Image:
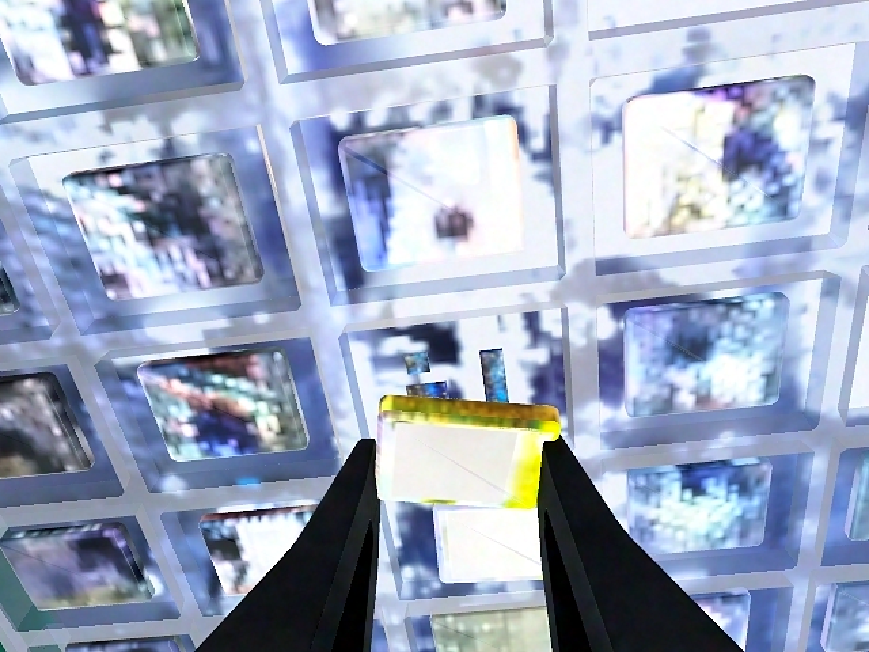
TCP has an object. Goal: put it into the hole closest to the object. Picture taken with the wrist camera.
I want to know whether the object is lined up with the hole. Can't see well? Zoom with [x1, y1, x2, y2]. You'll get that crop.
[260, 220, 680, 640]
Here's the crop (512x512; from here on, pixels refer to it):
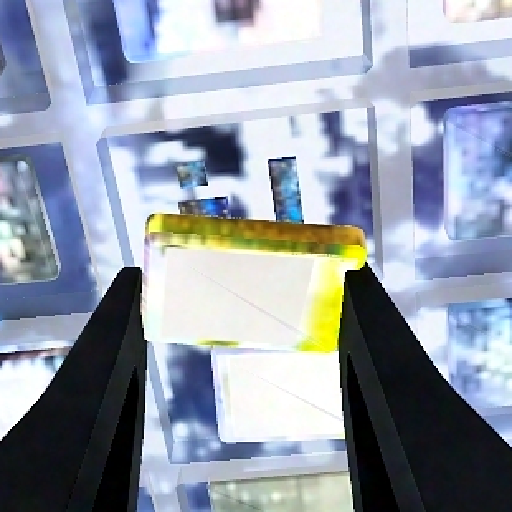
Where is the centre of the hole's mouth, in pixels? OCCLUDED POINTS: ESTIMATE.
[245, 214]
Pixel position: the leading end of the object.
[247, 272]
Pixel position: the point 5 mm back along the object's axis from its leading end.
[247, 298]
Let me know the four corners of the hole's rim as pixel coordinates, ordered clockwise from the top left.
[93, 138], [375, 106], [384, 284], [133, 308]
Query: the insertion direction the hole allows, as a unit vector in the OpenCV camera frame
[0.02, -0.48, 0.88]
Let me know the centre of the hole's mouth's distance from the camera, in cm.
14.9 cm
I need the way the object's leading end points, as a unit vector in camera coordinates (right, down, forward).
[0.02, -0.66, 0.75]
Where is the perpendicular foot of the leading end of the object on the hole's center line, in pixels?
[247, 274]
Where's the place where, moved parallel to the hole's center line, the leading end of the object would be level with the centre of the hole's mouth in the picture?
[245, 213]
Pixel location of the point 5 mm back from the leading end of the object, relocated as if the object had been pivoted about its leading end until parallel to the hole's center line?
[247, 293]
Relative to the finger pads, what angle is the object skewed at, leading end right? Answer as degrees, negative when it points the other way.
0
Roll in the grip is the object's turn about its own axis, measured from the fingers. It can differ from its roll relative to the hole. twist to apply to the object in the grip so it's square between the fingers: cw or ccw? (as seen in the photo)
ccw
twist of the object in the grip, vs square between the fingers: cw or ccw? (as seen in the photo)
cw
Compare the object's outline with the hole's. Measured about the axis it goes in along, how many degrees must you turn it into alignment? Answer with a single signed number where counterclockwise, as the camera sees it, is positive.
+13 degrees
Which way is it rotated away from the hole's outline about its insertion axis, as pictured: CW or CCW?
CW
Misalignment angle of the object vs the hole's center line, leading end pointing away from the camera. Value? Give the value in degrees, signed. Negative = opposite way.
-13
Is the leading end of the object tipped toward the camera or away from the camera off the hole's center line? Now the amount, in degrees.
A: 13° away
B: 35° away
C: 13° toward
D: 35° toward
C
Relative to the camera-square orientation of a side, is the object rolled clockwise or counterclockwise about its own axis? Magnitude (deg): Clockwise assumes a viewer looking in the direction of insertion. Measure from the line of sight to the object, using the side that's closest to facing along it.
clockwise, 7°
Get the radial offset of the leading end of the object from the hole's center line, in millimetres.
0.2 mm
